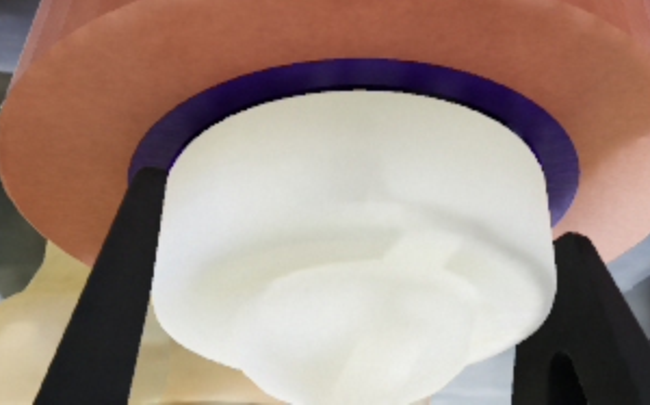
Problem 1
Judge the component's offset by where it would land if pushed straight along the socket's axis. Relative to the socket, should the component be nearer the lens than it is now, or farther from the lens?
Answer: Farther
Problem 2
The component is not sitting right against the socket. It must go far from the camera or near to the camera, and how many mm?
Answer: Far from the camera, by 2.6 mm.
